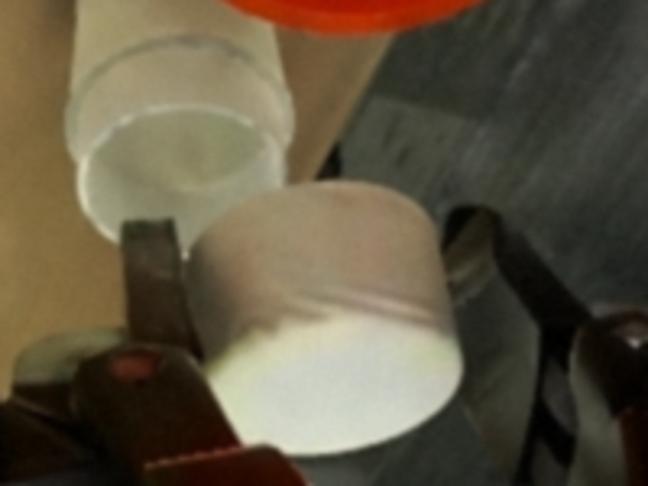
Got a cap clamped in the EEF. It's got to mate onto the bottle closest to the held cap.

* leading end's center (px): [311, 262]
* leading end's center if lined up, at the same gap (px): [187, 280]
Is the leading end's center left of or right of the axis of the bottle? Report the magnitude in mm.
16 mm right
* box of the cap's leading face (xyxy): [184, 179, 436, 332]
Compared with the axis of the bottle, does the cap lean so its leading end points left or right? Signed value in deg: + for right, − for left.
-2.2
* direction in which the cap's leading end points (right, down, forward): [-0.03, -0.76, 0.65]
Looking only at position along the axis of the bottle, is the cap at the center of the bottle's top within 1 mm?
no
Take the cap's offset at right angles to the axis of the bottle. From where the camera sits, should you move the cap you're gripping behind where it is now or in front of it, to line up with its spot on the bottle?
Behind
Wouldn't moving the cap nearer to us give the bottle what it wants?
No
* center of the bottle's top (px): [183, 186]
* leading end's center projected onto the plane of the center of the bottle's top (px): [298, 167]
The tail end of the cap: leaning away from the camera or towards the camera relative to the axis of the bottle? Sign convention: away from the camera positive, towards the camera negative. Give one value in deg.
7.6
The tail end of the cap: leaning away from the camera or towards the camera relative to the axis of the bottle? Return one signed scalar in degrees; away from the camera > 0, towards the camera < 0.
7.6
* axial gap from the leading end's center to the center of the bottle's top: 18 mm
